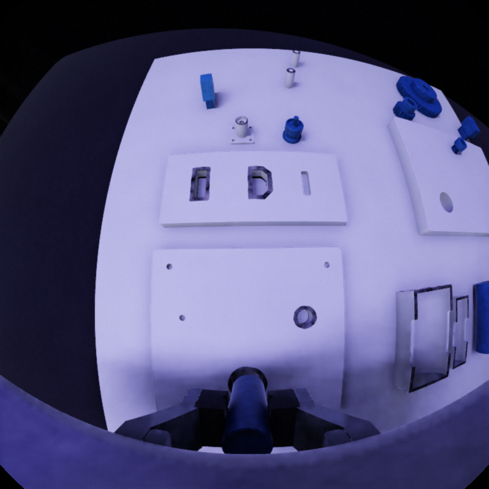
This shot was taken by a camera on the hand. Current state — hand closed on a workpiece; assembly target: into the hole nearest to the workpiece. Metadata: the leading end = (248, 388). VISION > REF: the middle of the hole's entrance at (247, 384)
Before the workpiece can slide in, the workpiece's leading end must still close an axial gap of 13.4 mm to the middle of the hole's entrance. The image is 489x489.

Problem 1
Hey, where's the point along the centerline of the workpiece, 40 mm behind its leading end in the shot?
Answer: (247, 432)

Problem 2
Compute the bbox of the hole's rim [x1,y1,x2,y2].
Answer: [232, 370, 263, 397]

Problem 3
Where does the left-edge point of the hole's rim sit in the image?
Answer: (232, 384)

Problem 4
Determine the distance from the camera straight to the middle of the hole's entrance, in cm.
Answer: 13.3 cm

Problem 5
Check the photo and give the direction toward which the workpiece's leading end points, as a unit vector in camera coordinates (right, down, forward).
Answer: [0.02, 0.21, 0.98]

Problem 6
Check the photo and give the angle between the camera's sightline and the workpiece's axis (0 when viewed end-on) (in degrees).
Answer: 24°

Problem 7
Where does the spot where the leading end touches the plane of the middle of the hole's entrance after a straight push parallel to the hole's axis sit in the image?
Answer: (248, 379)

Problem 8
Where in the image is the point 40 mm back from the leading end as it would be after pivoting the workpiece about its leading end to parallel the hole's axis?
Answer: (248, 431)

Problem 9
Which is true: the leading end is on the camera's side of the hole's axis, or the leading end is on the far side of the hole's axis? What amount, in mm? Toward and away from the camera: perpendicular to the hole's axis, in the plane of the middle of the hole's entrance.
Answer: camera's side, 3.4 mm
